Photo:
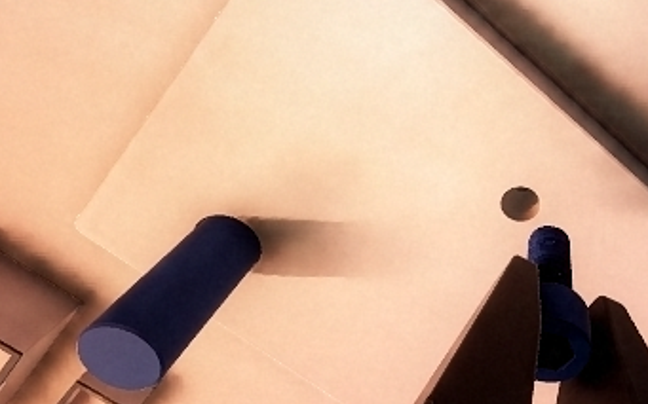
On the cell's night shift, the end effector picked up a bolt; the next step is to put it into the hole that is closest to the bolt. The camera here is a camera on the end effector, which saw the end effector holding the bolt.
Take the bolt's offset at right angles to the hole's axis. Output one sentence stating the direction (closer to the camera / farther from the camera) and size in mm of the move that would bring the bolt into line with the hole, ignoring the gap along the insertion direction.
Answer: Move it 2.3 mm farther from the camera.

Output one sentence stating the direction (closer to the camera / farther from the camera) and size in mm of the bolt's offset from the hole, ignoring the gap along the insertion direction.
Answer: The bolt is 2.3 mm closer to the camera.

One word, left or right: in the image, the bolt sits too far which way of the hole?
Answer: right

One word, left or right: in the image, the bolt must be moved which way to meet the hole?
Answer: left

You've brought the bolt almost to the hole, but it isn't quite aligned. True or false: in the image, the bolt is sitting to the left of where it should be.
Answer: False
